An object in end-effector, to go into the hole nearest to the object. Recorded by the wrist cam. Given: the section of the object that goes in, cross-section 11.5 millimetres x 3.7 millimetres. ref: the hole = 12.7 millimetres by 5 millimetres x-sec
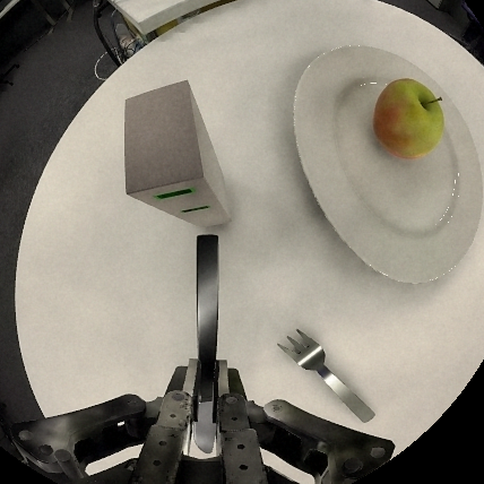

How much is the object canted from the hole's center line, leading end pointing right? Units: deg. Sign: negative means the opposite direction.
+9.2
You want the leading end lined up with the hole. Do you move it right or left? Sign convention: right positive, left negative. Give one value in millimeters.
-4.0
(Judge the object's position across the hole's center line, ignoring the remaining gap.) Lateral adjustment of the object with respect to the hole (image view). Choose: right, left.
Left
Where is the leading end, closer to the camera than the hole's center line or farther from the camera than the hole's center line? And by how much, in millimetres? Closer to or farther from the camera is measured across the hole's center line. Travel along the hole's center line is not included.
Can't tell exactly from this view: somewhere between 5.0 mm closer and 7.0 mm farther. A closer look or another angle would help.
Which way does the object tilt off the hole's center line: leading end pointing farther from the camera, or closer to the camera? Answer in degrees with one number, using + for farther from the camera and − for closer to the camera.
-11.7
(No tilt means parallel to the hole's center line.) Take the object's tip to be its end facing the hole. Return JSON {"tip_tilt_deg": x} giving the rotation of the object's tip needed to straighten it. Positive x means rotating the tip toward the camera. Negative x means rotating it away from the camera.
{"tip_tilt_deg": -11.7}
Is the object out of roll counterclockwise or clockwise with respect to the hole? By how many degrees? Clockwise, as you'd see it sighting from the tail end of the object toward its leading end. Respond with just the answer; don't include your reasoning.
20.9 degrees clockwise
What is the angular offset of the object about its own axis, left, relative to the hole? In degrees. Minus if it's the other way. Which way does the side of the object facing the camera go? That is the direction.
-20.9
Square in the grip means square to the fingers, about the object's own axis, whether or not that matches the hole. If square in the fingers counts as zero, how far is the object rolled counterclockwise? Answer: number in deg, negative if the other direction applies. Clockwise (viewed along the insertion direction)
-13.1
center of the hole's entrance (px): x=195, y=209
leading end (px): x=207, y=234
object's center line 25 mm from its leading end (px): x=207, y=281
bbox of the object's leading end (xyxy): [196, 234, 218, 235]
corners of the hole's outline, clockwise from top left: x=182, y=210, x=206, y=206, x=208, y=207, x=184, y=212
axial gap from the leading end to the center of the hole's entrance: 13.6 mm
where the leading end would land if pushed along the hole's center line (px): x=203, y=208
